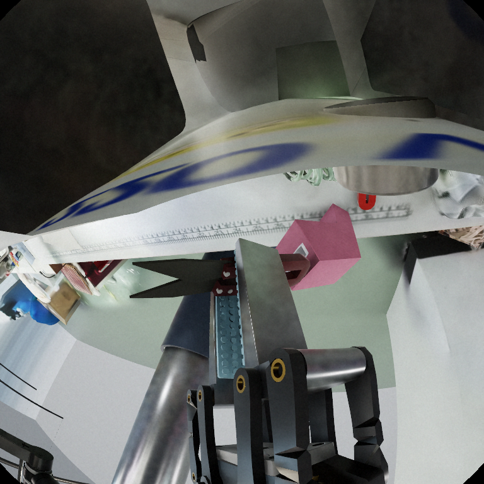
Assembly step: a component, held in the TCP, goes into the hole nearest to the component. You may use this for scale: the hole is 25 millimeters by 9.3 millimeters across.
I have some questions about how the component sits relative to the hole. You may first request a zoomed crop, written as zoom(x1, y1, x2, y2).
zoom(160, 150, 390, 380)
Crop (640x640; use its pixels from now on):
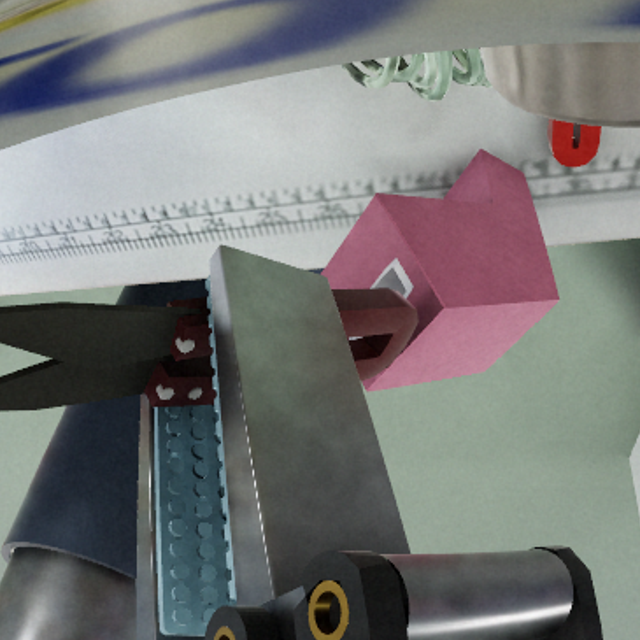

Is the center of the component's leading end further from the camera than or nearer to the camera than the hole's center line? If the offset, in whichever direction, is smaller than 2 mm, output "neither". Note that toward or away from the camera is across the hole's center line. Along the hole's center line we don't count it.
nearer

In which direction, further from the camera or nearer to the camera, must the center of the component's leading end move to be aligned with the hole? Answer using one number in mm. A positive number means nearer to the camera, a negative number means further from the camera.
-13

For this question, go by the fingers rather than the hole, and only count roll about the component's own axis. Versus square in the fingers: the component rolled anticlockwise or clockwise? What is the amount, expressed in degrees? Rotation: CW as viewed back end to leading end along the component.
anticlockwise, 14°

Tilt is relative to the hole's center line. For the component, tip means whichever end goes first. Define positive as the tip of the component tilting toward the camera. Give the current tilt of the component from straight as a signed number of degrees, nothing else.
-8

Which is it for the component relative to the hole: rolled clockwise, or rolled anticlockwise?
anticlockwise

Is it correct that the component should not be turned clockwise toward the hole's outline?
No

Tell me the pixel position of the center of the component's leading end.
[398, 333]

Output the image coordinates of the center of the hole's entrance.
[375, 308]

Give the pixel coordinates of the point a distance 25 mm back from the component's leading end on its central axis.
[329, 340]

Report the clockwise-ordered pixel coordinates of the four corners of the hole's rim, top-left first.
[391, 265], [407, 292], [360, 348], [347, 321]

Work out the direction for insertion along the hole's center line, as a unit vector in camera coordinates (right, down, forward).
[0.88, 0.01, 0.47]

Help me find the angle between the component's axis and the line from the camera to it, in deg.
39°

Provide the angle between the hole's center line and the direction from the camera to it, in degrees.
49°

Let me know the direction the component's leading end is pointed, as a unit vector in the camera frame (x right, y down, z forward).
[0.81, 0.02, 0.58]

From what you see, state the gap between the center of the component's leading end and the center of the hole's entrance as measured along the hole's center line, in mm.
4 mm

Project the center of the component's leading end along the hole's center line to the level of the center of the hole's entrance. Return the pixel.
[409, 332]

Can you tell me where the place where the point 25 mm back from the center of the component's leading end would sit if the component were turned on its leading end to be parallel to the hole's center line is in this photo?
[319, 340]

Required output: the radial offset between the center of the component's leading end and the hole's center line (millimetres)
15 mm
